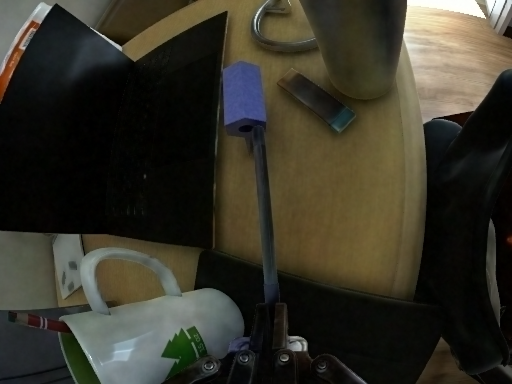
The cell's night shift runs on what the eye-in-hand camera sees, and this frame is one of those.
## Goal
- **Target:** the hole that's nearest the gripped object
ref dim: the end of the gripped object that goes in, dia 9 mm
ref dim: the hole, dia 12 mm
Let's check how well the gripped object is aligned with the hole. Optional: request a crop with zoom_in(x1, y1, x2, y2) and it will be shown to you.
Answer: zoom_in(210, 90, 310, 190)
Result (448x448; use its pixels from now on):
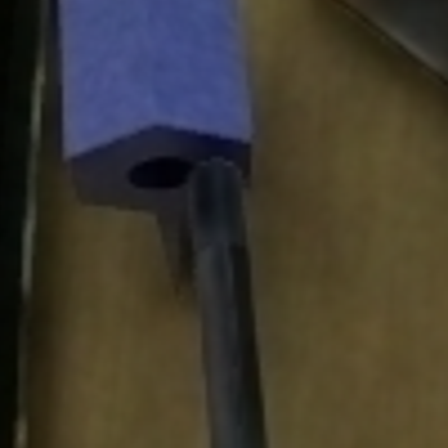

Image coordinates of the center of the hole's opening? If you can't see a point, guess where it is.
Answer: [162, 174]

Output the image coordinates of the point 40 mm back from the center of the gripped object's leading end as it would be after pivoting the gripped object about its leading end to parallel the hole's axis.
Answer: [236, 403]

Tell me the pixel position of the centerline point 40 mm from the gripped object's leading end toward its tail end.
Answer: [235, 402]

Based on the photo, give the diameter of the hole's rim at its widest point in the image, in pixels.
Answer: 71 px

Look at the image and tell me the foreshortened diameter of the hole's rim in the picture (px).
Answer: 31 px

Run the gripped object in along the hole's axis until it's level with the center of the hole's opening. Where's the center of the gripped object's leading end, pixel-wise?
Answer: [213, 162]

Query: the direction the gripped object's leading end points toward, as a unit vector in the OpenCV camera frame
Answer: [-0.08, -0.98, 0.18]

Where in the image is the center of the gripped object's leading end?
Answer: [213, 169]

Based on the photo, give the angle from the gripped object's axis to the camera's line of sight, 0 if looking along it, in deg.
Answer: 63°

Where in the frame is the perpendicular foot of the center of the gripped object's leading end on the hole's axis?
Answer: [162, 181]
